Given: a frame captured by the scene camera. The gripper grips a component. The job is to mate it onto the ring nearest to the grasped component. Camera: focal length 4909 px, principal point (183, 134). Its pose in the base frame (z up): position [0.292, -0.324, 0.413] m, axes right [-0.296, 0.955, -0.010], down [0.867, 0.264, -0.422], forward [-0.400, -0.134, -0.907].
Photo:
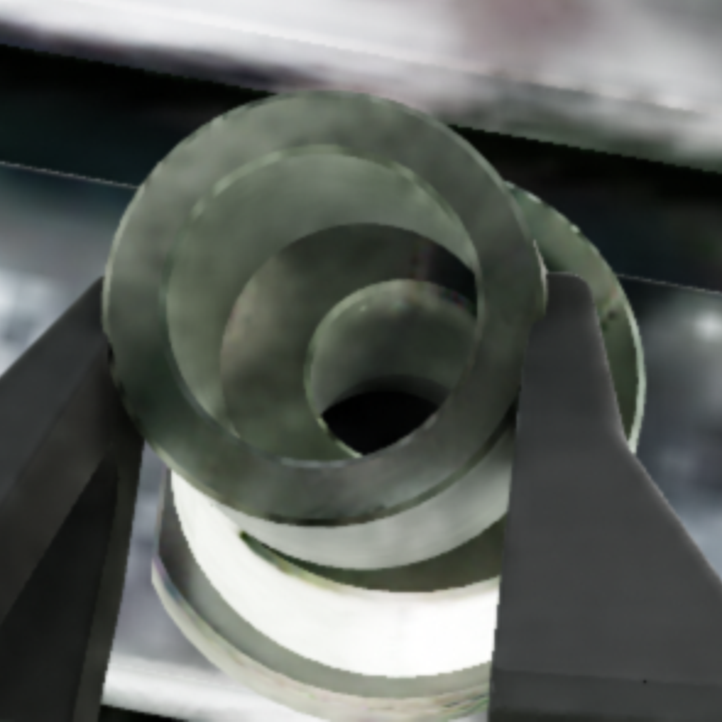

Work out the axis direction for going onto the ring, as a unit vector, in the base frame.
[0.00, 0.00, -1.00]
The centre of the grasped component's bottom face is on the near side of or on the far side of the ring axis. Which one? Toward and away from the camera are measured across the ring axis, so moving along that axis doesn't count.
Near side
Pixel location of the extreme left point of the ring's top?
(167, 356)
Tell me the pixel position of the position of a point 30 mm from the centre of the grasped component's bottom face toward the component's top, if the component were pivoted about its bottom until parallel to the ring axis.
(373, 218)
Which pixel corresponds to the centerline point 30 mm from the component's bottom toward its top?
(324, 311)
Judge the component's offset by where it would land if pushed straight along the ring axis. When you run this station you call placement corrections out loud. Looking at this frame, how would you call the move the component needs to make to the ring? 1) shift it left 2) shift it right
2
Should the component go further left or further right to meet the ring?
right
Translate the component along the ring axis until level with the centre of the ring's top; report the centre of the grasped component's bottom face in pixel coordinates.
(362, 396)
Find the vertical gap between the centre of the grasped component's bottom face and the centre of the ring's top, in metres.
0.0069 m
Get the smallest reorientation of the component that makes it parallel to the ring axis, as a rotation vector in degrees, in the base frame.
[-3, -16, 0]
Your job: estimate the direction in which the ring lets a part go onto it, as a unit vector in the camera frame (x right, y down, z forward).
[0.01, 0.42, 0.91]
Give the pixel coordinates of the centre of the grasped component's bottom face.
(364, 365)
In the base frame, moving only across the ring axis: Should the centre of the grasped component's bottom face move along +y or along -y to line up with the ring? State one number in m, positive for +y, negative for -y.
+0.0030
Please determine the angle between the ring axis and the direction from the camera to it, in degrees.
22°
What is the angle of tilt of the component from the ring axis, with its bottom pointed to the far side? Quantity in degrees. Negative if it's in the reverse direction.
+15
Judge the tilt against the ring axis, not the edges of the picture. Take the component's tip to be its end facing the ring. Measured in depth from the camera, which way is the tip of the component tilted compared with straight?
Away from the camera
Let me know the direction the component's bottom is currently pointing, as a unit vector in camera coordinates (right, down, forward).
[0.14, 0.19, 0.97]
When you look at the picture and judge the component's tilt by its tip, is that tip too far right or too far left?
The tip is too far right.
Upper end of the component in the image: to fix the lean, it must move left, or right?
right
